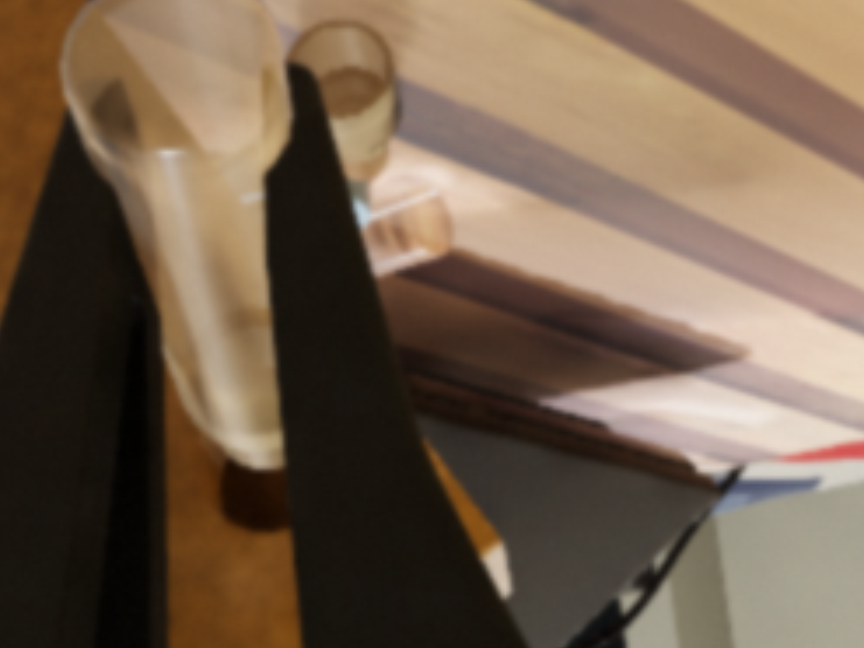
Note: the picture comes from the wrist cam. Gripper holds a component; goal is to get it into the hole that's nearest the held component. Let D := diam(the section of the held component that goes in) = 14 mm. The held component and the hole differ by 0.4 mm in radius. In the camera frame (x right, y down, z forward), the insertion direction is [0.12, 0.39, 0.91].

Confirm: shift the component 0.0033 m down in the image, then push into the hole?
No. Swing the component's tail end 4 degrees left and 5 degrees down in the image, pivoting on its leading end. Then make that move, and guide it straight in.

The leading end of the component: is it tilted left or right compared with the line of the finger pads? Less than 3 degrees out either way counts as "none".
none
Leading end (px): [267, 417]
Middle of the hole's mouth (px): [269, 455]
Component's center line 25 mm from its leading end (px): [243, 317]
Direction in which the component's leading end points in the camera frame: [0.05, 0.47, 0.88]
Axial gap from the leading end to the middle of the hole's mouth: 0.0020 m
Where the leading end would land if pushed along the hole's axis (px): [270, 422]
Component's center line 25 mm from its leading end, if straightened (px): [221, 342]
